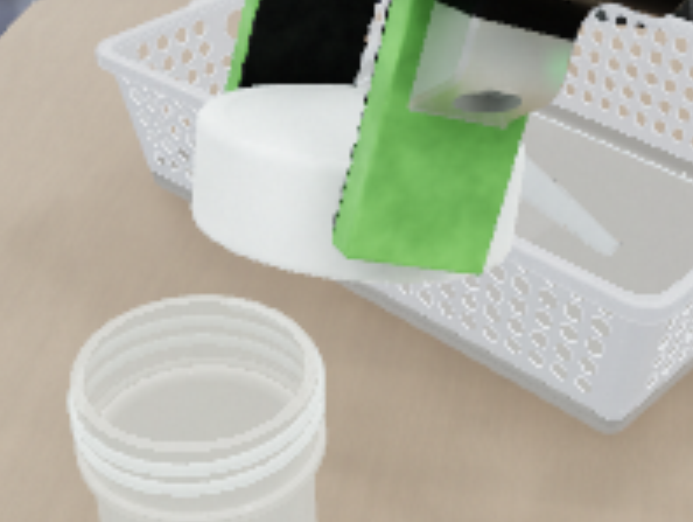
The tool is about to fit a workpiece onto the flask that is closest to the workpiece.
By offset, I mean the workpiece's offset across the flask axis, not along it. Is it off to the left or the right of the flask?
right

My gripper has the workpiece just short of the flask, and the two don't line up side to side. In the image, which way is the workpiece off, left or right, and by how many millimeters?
Right, 29 mm

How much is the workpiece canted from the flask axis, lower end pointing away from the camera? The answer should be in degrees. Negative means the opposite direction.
-13

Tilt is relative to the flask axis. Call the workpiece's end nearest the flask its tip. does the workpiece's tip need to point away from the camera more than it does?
yes

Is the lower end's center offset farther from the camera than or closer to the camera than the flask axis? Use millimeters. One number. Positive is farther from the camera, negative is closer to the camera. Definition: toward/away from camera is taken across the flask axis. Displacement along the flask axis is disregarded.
1

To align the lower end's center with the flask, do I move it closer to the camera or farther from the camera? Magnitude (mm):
1 mm closer

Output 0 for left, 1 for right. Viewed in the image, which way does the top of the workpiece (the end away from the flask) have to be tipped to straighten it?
0

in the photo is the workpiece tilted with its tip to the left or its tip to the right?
left
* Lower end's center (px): [351, 225]
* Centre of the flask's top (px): [194, 366]
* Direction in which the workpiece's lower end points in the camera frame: [-0.06, 0.88, 0.47]
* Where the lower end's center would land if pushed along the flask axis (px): [351, 356]
